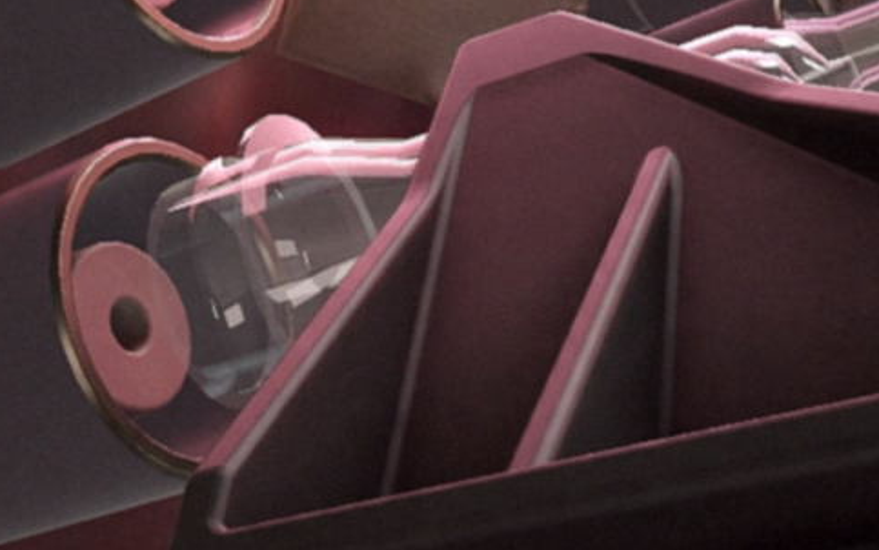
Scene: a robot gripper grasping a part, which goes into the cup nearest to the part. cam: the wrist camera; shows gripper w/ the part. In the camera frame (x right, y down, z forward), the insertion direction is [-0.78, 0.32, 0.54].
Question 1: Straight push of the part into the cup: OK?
Not yet. Swing the part's tail end 10.4° toward the viewer, pivoting on its leading end. Then push it straight in.
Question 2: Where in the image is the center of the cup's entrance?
(189,303)
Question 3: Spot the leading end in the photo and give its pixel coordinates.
(215,294)
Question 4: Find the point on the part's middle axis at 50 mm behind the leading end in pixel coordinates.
(650,143)
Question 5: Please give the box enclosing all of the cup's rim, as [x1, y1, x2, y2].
[75, 158, 289, 458]
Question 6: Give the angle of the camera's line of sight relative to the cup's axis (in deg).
50.0°
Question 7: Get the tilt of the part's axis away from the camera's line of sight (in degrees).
61.3°
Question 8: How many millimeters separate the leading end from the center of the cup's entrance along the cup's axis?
5.5 mm
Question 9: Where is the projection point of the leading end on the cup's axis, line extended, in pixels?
(225,290)
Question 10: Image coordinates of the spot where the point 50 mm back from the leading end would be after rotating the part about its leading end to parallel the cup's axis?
(618,147)
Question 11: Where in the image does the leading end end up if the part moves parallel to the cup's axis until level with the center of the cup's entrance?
(177,308)
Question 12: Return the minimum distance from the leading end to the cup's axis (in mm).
2.0 mm
